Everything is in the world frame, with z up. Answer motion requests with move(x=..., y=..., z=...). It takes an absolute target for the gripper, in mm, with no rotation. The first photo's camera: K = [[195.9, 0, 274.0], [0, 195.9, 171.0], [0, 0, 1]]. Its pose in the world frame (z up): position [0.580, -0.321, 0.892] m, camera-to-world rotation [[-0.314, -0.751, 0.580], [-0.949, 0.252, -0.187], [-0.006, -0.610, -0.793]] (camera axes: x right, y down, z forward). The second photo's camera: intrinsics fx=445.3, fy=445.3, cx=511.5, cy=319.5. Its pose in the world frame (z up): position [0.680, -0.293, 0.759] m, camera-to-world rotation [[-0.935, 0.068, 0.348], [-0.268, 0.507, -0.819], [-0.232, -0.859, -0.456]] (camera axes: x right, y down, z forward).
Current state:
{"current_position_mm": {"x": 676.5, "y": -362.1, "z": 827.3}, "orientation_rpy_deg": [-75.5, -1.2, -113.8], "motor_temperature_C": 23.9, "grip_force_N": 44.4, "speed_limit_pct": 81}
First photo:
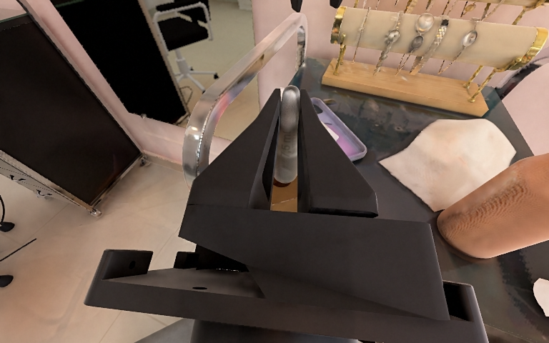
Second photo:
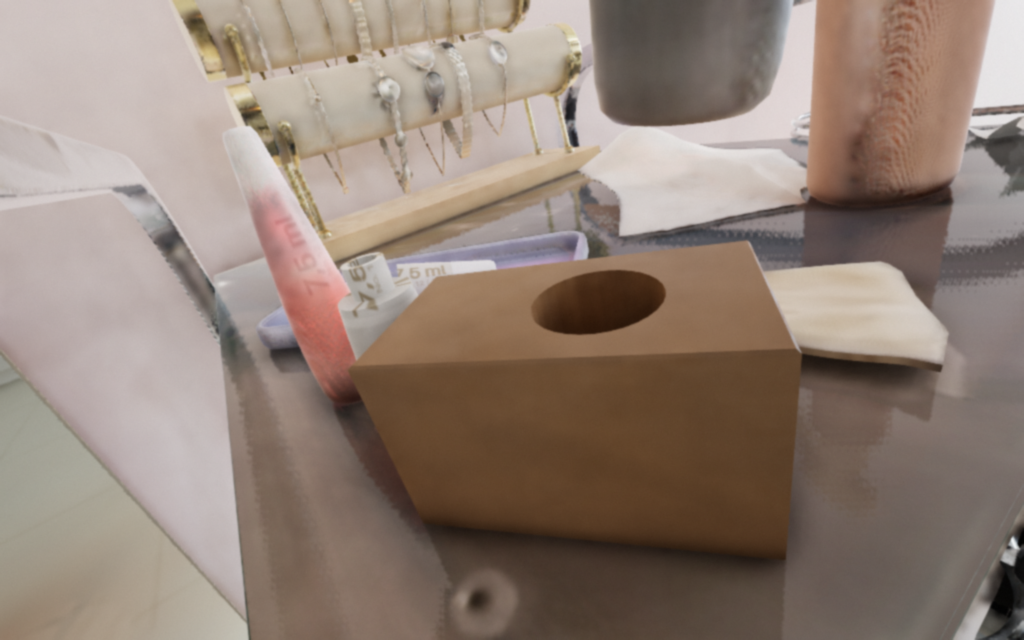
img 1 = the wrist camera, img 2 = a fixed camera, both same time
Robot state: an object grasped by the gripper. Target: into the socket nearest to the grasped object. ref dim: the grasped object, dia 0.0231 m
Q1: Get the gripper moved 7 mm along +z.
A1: move(x=676.5, y=-362.1, z=834.3)
